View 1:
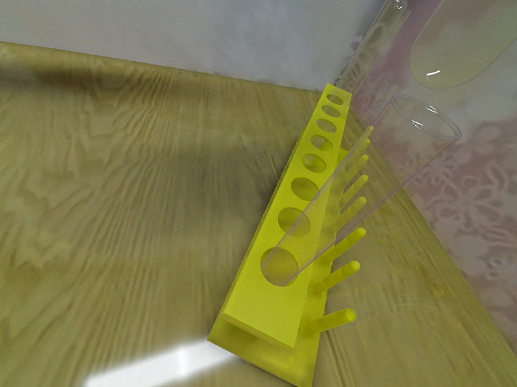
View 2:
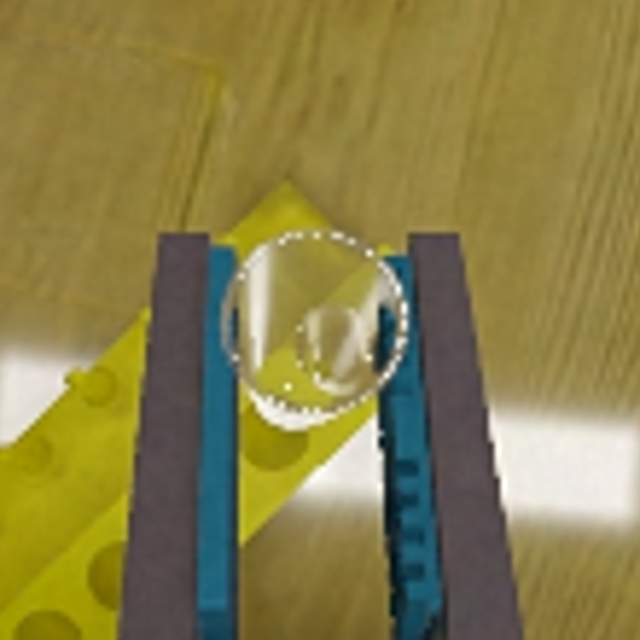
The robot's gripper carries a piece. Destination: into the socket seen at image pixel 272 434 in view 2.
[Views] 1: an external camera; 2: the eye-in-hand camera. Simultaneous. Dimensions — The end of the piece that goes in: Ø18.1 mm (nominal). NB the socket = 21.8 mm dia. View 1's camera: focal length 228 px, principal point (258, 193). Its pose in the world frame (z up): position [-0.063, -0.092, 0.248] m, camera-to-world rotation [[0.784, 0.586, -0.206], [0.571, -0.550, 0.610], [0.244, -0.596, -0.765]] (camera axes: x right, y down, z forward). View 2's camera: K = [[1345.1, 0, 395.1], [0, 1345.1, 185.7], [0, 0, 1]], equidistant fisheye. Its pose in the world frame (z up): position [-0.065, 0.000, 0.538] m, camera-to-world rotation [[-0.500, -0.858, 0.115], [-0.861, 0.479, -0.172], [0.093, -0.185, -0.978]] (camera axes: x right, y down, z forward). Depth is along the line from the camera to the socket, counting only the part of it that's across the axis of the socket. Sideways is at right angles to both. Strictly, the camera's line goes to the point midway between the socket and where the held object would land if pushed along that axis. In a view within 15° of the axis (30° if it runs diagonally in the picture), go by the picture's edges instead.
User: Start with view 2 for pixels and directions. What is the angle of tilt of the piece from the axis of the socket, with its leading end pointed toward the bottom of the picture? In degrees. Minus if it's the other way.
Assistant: 0
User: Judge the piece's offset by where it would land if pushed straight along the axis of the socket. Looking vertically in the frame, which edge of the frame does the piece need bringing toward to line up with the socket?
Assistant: The bottom edge
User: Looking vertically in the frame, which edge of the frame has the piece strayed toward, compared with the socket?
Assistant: The top edge
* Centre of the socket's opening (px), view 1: (294, 221)
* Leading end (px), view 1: (422, 84)
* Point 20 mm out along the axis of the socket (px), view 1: (306, 203)
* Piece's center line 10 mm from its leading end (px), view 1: (455, 46)
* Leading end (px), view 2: (293, 389)
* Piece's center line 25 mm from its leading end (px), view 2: (294, 384)
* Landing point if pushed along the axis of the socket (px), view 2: (287, 400)
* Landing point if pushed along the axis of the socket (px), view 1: (296, 237)
